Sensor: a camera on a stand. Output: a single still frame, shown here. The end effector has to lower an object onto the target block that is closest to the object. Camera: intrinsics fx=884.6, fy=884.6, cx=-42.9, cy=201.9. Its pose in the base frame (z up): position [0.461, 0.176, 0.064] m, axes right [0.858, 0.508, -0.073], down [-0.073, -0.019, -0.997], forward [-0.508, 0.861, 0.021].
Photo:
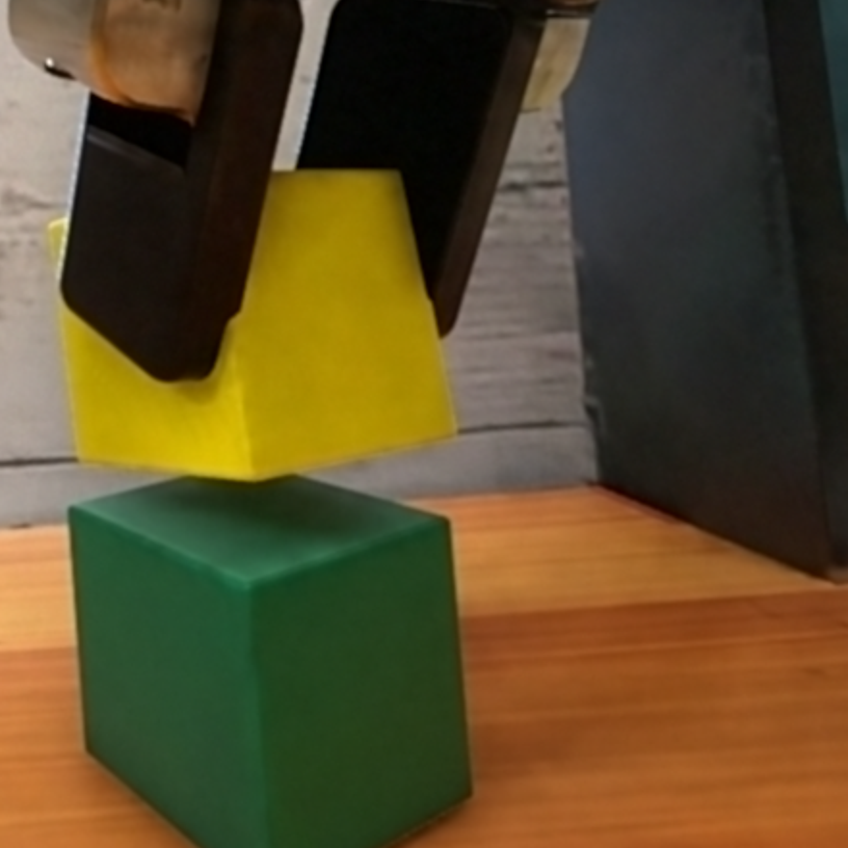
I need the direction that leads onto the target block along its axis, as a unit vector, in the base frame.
[0.00, 0.00, -1.00]
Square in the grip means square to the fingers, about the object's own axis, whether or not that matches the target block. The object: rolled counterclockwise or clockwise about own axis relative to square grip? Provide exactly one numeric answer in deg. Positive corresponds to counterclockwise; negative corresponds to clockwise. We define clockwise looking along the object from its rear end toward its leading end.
1.4
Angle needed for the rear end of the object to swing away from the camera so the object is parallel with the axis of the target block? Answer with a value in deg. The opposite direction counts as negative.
-7.9
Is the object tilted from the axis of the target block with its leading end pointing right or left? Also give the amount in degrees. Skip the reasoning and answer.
Right, 4.4°
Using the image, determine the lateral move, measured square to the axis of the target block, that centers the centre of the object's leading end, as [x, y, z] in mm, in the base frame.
[-1.3, -1.5, 0.0]
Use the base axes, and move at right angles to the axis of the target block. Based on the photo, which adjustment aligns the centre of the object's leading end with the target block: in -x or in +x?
-x
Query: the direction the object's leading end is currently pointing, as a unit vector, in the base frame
[0.11, -0.12, -0.99]
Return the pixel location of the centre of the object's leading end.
(256,452)
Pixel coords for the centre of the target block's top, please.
(246,509)
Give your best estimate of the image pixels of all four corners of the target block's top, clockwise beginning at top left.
(62,503), (246,457), (456,515), (246,586)
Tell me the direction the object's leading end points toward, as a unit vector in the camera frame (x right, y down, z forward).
[0.10, 0.98, -0.17]
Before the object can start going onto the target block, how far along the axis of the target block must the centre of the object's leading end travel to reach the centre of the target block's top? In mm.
6.0 mm
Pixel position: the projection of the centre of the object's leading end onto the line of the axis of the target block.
(242,455)
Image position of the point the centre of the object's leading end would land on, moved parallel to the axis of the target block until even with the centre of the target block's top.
(260,506)
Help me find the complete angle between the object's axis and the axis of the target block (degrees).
9.0°
